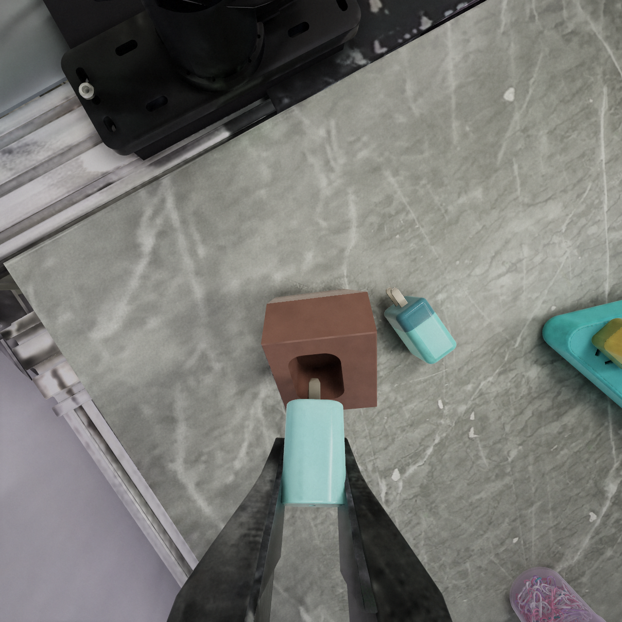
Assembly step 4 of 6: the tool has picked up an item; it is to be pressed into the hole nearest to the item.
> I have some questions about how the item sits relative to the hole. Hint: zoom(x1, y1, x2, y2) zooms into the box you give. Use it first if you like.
zoom(180, 280, 460, 560)
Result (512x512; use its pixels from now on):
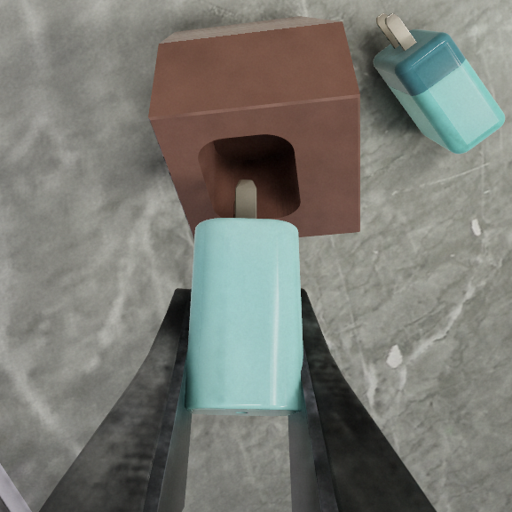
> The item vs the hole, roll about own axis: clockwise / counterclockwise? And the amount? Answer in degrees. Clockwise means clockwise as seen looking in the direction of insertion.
11° clockwise
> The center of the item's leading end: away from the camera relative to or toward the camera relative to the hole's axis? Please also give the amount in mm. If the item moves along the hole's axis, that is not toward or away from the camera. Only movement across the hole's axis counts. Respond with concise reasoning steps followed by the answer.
Leading end at (245, 187), hole at (251, 181)
Gap along the axis ≈ 4.1 mm
Pushed straight in, it lands at (244, 176)
Its miss has a component of 5.0 px toward the camera
Scale that way ≈ 1.93 px/mm
Offset = 5.0 / 1.93 = 2.6 mm
Answer: 2.6 mm toward
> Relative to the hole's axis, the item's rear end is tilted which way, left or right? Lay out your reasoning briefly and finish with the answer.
Leading end at (245, 187)
50 mm back along its center line: (242, 376)
If it were straight, that would be at (249, 364)
The difference has a component of 7.6 px left
At about 4.05 px/mm, that's 7.6 / 4.05 = 1.9 mm
Its rear end leans asin(1.9 / 50) = 2° that way, so its leading end points right
Answer: left
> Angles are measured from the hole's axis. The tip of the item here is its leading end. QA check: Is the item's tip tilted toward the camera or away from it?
The tip is tilted 14° toward the camera.
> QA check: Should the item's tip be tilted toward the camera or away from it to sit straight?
The tip should be tilted 14° away from the camera.
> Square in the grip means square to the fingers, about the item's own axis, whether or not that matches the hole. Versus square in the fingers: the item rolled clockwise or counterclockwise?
clockwise
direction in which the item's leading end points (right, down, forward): [0.02, -0.83, 0.56]
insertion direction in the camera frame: [-0.01, -0.67, 0.74]
